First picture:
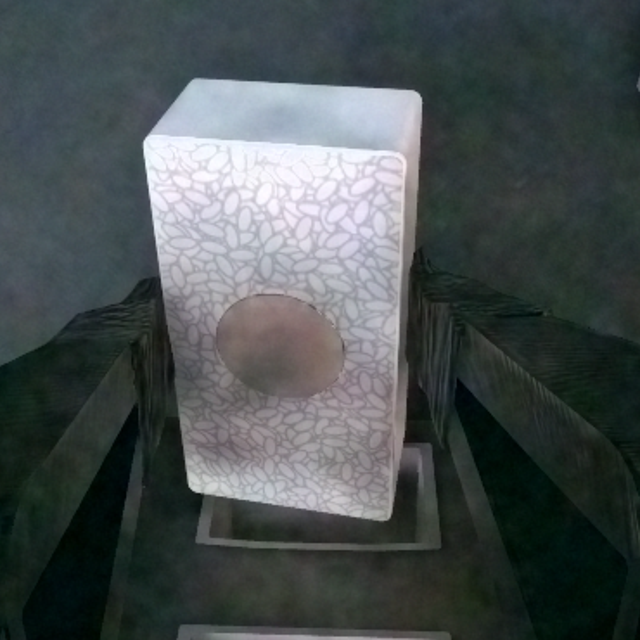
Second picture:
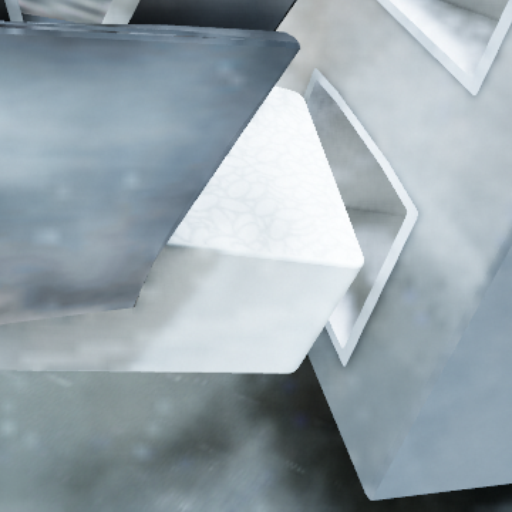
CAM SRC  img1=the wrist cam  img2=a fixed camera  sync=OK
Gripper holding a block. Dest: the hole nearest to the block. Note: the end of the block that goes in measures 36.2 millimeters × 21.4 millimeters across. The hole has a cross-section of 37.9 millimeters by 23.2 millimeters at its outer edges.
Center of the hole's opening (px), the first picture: [319, 491]
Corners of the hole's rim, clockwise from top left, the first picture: [224, 444], [420, 447], [428, 545], [207, 540]
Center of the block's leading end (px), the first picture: [300, 464]
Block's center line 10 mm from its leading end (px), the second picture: [233, 214]
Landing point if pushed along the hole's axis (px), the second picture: [331, 228]
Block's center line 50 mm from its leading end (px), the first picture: [290, 231]
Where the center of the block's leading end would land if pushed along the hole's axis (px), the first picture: [300, 481]
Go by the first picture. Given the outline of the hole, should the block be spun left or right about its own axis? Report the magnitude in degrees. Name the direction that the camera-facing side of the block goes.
Right, 9 degrees
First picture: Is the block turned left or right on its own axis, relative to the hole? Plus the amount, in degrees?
Left, 9 degrees
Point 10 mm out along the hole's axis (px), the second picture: [264, 191]
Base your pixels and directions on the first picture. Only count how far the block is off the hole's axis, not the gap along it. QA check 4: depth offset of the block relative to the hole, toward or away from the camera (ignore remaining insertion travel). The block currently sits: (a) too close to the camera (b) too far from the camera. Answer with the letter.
b
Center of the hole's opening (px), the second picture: [329, 201]
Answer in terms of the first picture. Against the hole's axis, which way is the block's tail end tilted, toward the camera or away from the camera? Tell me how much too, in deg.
Toward, 1 degree
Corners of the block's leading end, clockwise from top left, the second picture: [303, 92], [371, 266], [301, 374], [252, 194]
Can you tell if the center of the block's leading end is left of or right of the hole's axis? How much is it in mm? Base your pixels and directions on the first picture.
Left, 3.4 mm
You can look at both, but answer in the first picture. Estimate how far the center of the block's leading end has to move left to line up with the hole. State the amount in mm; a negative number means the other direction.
-3.4
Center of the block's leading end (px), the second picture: [302, 224]
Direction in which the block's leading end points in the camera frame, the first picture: [0.03, 0.85, 0.53]
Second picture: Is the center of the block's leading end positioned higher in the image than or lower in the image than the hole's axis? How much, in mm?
Lower, 3.9 mm
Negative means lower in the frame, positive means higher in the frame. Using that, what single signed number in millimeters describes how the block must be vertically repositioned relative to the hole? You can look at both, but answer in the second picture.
+3.9 mm
